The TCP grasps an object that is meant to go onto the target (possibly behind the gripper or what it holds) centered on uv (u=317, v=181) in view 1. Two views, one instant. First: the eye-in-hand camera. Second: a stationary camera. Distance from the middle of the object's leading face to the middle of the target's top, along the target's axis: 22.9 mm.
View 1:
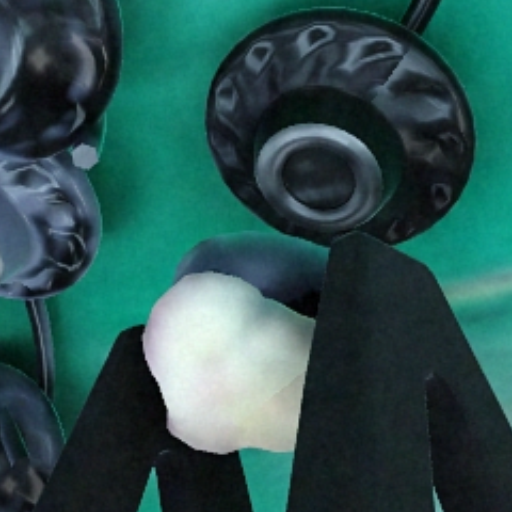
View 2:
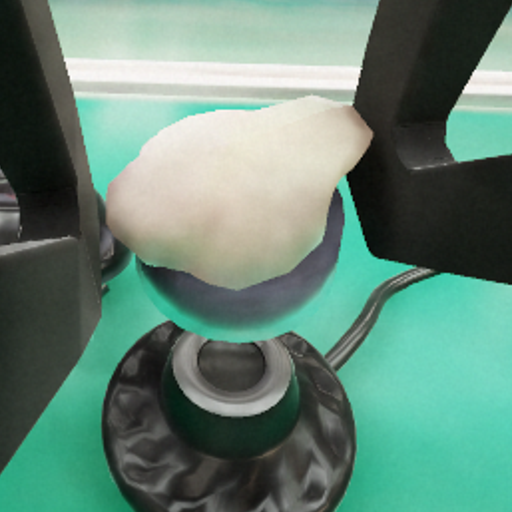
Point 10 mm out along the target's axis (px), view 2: (235, 310)
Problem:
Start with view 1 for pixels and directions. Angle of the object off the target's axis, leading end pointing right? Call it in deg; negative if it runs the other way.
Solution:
-7.2
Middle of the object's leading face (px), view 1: (275, 299)
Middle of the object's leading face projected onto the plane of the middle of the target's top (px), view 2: (225, 368)
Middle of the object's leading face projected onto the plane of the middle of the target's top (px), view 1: (316, 194)
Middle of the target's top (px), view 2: (231, 358)
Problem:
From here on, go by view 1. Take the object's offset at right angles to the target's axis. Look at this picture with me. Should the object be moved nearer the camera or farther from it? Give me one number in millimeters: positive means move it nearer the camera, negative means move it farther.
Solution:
+2 mm
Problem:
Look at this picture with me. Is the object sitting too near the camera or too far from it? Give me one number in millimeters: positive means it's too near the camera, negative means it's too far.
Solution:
-2 mm
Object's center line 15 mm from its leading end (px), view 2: (237, 161)
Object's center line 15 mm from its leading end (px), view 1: (250, 410)
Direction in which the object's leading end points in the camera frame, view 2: [0.03, 0.74, 0.68]
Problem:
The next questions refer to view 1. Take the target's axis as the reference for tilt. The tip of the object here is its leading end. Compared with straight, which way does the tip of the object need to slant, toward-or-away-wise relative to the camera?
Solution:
Away from the camera
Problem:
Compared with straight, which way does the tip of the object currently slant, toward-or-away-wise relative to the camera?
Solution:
Toward the camera
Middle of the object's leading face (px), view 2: (234, 248)
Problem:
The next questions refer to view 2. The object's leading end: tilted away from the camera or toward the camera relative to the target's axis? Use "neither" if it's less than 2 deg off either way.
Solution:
Away
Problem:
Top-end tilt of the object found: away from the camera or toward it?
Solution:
The top end is tilted 13.5° toward the camera.
